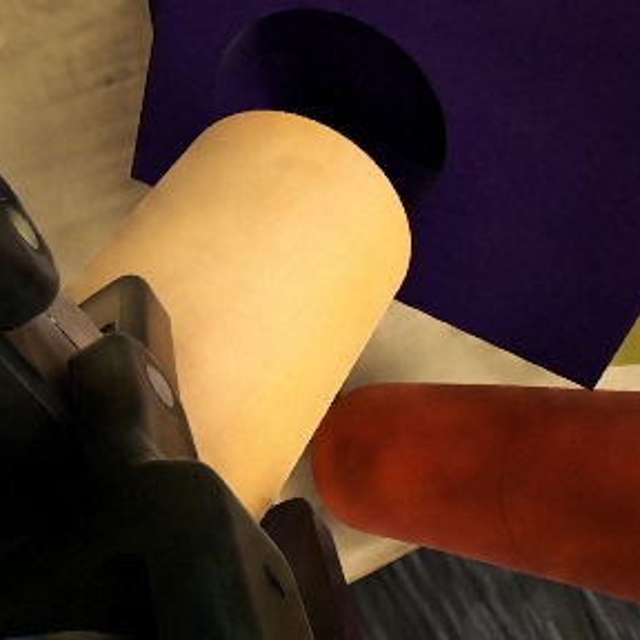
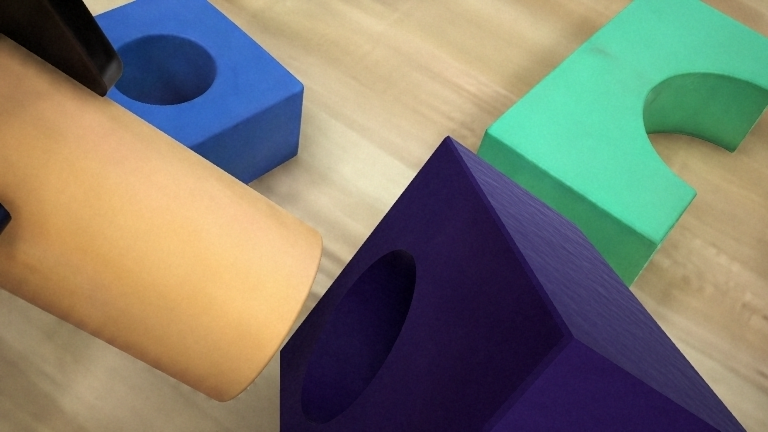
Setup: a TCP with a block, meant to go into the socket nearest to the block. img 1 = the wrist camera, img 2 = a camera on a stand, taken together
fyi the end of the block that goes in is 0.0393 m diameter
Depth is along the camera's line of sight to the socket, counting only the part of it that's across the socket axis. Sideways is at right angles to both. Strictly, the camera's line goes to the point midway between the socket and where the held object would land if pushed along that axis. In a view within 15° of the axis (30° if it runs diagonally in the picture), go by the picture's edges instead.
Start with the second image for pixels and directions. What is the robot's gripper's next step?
Move the block 5.3 mm up in the image and 1.2 mm away from the camera. Then push it straight in.
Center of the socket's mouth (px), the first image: [325, 125]
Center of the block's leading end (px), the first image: [293, 218]
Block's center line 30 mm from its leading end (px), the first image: [206, 339]
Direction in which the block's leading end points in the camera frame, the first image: [0.46, -0.61, 0.65]
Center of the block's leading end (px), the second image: [269, 314]
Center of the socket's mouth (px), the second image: [356, 333]
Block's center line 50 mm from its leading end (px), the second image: [37, 183]
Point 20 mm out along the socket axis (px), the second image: [276, 287]
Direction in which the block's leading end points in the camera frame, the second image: [0.80, 0.52, 0.31]
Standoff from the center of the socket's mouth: 18.7 mm
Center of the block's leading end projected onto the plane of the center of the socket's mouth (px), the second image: [345, 357]
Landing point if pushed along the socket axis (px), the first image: [338, 153]
